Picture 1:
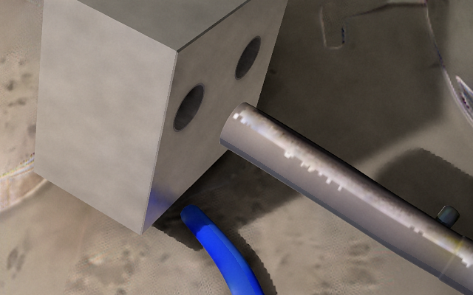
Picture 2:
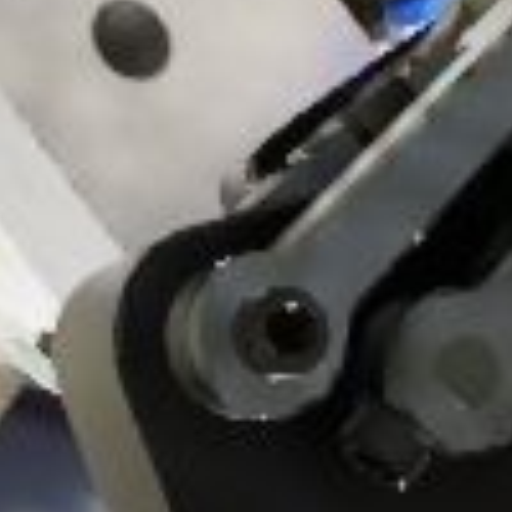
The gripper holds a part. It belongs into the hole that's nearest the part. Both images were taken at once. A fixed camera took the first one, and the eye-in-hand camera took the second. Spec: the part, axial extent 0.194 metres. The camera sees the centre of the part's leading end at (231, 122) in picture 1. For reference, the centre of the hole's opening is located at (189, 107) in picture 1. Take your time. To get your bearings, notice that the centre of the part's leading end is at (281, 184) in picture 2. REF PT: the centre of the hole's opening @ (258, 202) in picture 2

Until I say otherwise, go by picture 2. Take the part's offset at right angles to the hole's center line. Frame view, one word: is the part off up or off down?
down
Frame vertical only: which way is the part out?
Toward the bottom
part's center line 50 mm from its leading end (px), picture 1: (353, 195)
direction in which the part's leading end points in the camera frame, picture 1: [-0.83, -0.51, 0.21]
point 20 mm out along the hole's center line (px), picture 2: (297, 176)
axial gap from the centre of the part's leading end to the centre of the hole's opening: 17.3 mm
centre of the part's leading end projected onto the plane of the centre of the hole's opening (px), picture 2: (248, 206)
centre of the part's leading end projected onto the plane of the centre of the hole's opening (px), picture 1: (191, 101)
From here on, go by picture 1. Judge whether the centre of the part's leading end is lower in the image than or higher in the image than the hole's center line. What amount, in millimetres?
higher, 2.5 mm
